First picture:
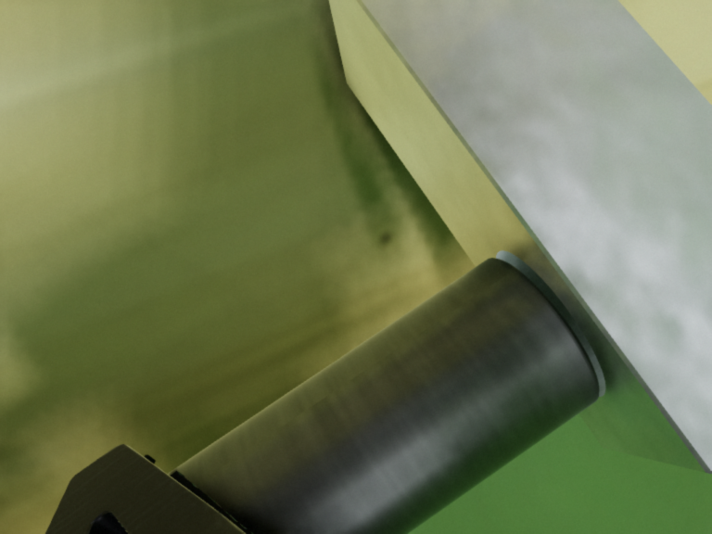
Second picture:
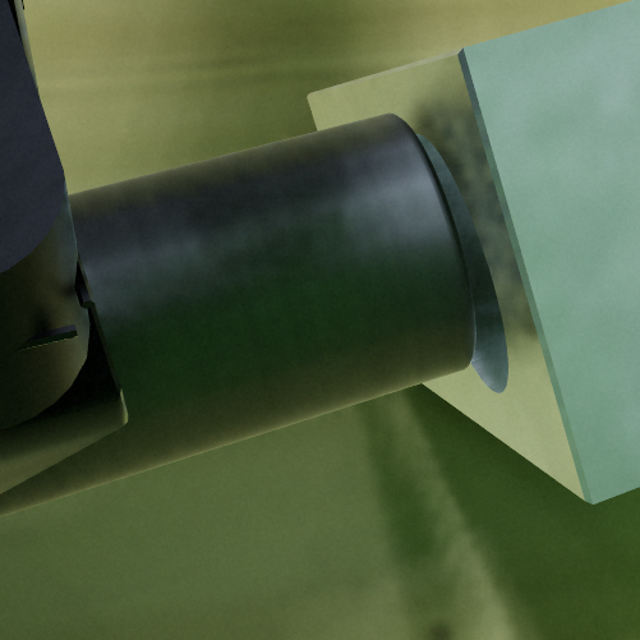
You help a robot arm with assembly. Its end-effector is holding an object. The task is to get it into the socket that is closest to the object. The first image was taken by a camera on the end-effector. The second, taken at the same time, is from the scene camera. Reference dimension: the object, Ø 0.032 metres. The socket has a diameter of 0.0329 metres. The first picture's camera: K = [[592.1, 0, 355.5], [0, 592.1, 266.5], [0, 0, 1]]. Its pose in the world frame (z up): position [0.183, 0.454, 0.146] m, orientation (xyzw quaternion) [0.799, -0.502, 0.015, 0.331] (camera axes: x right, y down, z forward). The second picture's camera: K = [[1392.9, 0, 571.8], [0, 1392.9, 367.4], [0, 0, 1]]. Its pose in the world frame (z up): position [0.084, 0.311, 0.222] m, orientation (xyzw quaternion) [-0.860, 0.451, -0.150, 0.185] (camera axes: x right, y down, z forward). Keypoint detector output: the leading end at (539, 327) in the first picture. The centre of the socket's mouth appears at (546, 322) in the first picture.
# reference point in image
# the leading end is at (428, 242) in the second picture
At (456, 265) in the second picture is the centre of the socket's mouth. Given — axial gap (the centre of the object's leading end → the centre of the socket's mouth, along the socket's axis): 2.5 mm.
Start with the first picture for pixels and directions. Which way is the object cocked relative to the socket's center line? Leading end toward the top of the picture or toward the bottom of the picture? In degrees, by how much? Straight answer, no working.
Up, 1.7°

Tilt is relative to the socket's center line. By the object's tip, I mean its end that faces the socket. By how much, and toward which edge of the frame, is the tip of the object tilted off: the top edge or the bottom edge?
1.7° toward the top edge

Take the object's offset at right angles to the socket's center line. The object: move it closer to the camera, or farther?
Farther

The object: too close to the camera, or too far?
Too close

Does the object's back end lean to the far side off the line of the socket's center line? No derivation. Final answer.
No

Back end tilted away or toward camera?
toward

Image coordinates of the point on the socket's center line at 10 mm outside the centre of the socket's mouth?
(503, 350)

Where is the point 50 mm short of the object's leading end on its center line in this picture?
(315, 481)

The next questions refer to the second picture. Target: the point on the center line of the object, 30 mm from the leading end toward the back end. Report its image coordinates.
(182, 312)

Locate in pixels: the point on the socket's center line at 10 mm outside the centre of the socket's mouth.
(378, 290)

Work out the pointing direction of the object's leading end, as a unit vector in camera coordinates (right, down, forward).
[0.91, -0.30, 0.29]

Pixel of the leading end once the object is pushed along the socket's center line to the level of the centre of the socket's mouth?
(447, 236)

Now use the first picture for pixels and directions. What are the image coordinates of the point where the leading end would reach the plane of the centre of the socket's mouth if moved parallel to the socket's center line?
(550, 320)

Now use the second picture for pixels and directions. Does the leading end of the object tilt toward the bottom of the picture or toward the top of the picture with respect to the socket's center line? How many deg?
Down, 1.5°

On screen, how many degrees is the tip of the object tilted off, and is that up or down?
1.5°, down
